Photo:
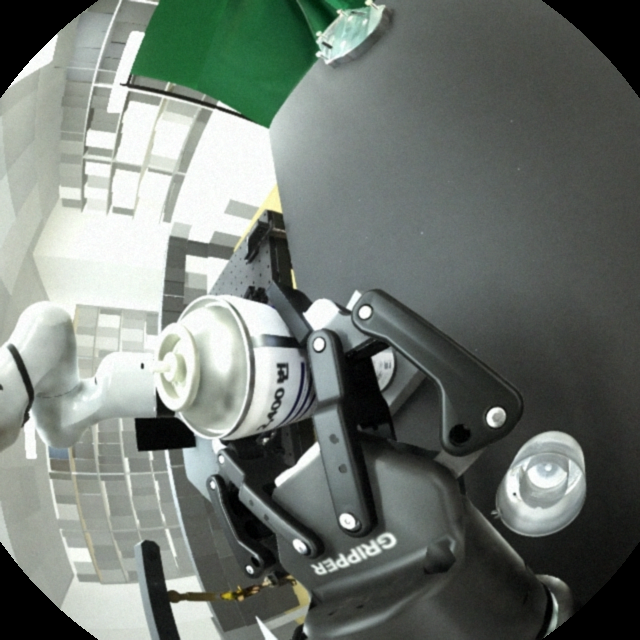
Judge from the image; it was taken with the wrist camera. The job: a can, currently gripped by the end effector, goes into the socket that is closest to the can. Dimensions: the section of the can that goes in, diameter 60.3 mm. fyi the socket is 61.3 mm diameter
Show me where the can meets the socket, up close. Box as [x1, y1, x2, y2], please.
[110, 160, 480, 530]
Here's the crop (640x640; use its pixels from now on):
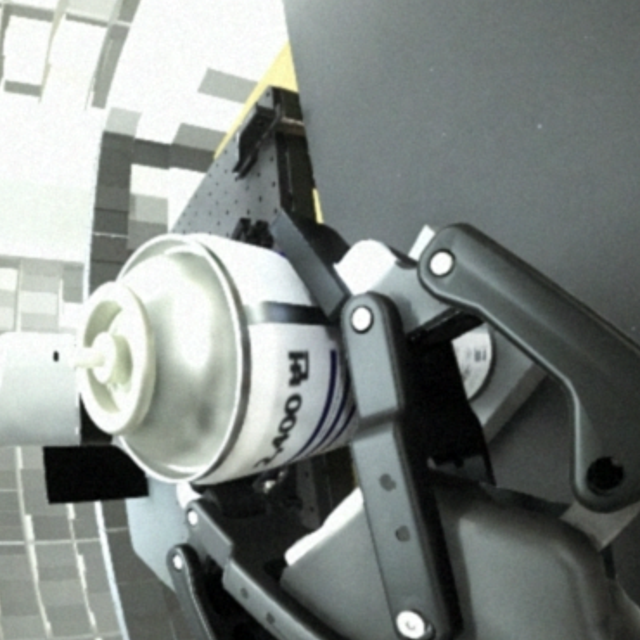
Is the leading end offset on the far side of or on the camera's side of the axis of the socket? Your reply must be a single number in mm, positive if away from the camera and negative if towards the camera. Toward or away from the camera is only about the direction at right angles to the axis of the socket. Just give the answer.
-0.5
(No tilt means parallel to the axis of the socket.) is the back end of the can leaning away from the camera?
no
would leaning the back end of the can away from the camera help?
yes
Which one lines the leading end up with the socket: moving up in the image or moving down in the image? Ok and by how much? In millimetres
down, 0.4 mm
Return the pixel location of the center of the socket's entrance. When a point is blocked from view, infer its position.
(450, 351)
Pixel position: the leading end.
(438, 351)
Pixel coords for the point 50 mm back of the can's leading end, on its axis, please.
(395, 353)
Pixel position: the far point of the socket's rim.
(411, 353)
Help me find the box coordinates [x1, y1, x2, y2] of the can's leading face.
[389, 296, 491, 406]
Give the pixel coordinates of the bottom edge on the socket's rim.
(452, 407)
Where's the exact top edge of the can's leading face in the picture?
(435, 296)
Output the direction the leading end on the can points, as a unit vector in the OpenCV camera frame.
[0.52, 0.12, 0.85]
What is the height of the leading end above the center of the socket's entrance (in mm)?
10.4 mm
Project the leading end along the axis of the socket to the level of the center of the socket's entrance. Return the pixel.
(451, 350)
